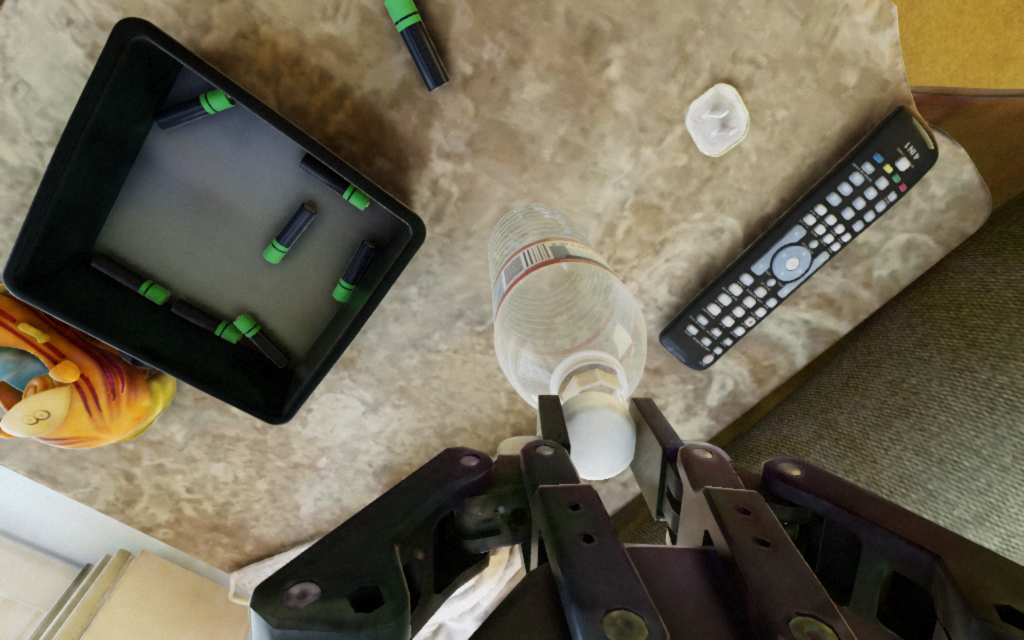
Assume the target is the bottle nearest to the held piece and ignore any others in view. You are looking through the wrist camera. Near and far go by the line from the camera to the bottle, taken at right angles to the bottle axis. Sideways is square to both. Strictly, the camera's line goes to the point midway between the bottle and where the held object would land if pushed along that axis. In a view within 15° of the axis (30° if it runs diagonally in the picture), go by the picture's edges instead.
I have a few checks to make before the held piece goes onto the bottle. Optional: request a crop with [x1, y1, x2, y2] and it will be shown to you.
[510, 360, 640, 490]
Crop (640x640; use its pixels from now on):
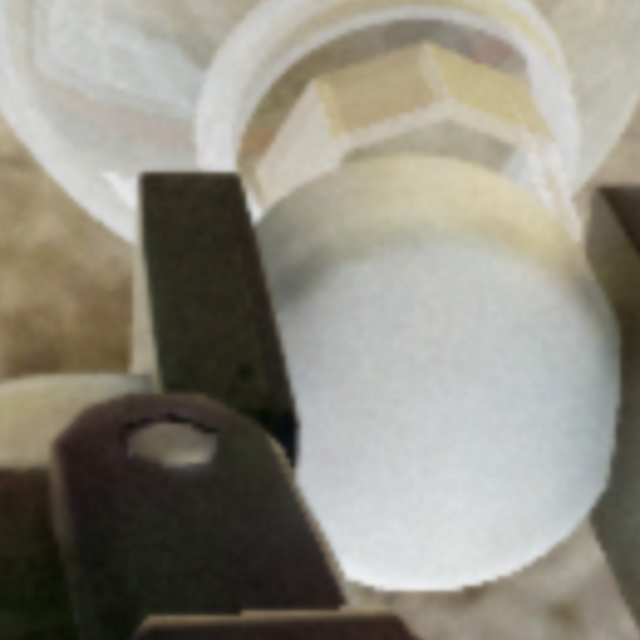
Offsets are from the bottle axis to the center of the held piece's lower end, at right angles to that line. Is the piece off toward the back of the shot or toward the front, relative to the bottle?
Toward the back
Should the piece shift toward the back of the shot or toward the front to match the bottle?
Toward the front
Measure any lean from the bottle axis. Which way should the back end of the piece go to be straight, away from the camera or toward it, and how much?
Away from the camera, 14 degrees.
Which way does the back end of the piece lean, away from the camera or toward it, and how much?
Toward the camera, 14 degrees.
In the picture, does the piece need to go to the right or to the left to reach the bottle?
It needs to go to the right.
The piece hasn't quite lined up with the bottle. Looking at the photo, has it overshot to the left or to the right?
It has overshot to the left.
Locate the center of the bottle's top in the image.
[429, 235]
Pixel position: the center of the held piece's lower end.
[403, 342]
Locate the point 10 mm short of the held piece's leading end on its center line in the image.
[428, 406]
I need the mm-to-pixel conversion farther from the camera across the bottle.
11.8
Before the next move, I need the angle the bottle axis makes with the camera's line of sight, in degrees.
37
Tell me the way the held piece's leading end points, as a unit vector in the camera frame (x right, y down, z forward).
[-0.01, -0.20, 0.98]
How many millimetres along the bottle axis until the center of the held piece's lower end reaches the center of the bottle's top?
5.7 mm
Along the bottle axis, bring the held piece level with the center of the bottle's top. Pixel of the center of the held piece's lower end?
[385, 291]
